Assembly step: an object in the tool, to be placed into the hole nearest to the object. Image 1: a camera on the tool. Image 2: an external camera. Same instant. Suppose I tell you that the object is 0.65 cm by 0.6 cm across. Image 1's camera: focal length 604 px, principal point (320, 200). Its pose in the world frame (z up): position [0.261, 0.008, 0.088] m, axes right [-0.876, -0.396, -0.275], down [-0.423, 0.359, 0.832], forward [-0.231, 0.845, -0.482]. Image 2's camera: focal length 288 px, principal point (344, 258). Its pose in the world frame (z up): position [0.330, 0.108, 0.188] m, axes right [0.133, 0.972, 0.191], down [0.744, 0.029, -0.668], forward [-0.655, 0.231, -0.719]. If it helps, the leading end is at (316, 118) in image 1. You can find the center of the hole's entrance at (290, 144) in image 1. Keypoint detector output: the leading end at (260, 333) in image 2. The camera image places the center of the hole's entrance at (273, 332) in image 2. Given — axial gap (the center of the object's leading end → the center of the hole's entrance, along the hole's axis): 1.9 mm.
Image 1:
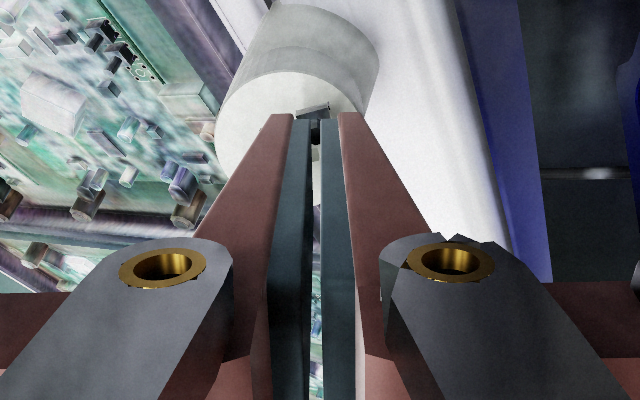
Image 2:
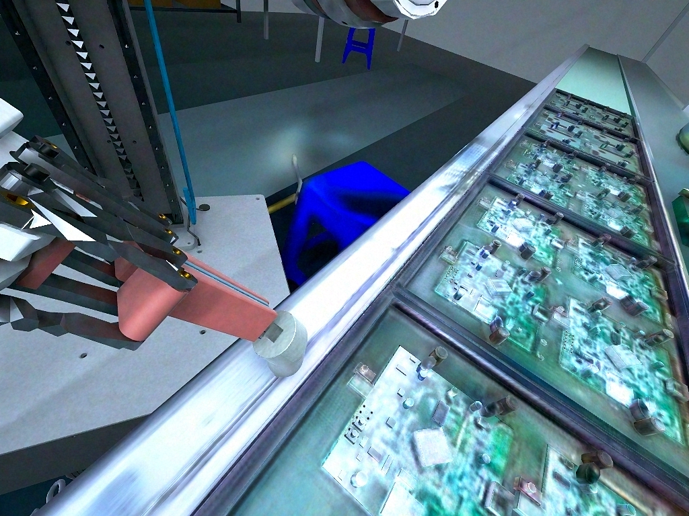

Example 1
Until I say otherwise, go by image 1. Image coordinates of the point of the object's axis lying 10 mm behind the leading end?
(315, 135)
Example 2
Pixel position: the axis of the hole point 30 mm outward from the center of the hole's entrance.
(278, 227)
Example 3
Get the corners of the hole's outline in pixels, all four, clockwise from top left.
(258, 128), (308, 116), (320, 160), (272, 170)
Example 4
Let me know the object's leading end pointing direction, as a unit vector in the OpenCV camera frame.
[0.00, -0.41, 0.91]
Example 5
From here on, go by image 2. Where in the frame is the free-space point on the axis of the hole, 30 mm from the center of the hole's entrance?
(243, 310)
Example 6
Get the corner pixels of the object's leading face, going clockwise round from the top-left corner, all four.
(260, 327), (265, 331), (260, 339), (255, 334)
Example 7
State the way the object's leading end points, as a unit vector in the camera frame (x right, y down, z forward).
[0.45, 0.52, 0.73]
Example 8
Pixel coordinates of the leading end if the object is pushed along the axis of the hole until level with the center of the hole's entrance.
(262, 334)
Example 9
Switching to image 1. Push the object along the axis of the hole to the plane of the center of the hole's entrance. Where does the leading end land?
(316, 115)
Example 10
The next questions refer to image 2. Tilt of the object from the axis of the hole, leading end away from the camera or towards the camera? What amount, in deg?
Towards, 3°
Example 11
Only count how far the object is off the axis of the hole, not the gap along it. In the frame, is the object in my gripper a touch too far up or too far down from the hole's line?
down
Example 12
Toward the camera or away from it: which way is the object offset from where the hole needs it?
Away
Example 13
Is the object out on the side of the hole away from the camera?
Yes
